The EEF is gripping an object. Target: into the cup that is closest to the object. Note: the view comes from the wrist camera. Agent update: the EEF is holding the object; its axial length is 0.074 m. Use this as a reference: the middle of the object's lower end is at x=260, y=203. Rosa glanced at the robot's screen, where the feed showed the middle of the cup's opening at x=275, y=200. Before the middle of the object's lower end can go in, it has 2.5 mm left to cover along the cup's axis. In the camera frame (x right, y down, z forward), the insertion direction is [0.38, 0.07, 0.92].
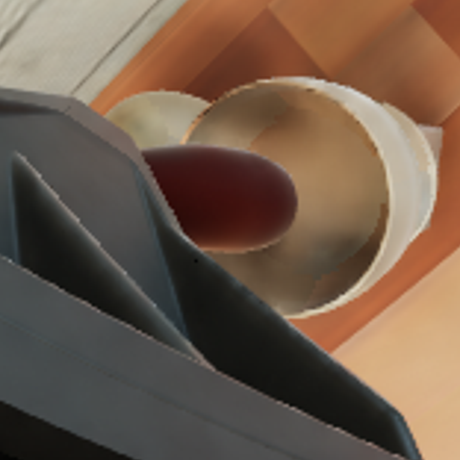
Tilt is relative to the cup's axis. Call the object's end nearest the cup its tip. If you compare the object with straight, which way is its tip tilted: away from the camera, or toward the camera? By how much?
Toward the camera, 5 degrees
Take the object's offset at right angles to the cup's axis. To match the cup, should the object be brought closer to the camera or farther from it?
Closer
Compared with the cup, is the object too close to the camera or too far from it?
Too far
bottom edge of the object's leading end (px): x=267, y=247
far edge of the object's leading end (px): x=222, y=213
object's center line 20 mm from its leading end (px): x=203, y=197
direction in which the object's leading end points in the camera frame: [0.49, 0.20, 0.85]
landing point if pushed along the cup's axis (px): x=264, y=202
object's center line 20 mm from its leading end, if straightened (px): x=216, y=213
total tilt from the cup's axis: 11°
